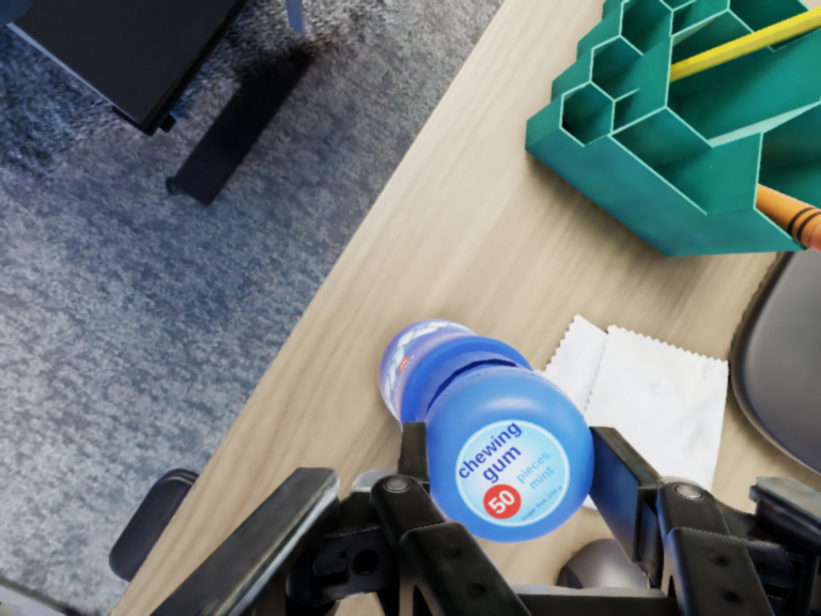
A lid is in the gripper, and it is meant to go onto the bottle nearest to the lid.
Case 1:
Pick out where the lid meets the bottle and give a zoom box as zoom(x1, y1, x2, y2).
zoom(360, 316, 660, 616)
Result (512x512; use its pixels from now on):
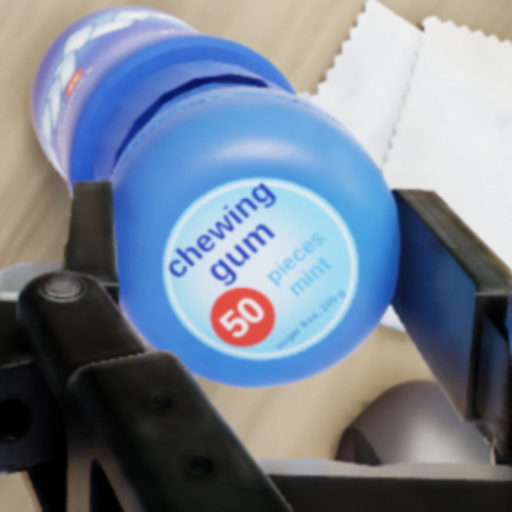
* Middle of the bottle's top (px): [224, 186]
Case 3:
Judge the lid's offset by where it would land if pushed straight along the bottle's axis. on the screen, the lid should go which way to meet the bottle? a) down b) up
b
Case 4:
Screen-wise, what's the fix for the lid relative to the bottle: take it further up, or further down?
Take it further up on the screen.
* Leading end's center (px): [242, 220]
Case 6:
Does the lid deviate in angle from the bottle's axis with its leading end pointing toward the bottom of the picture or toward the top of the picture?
Up
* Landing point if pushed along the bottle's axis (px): [230, 209]
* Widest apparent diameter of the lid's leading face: 279 px
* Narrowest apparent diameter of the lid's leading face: 262 px
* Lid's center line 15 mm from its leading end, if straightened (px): [271, 248]
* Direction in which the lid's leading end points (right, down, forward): [0.04, -0.16, 0.99]
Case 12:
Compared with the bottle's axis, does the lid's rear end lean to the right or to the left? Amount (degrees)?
12 degrees left
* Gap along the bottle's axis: 6.6 mm
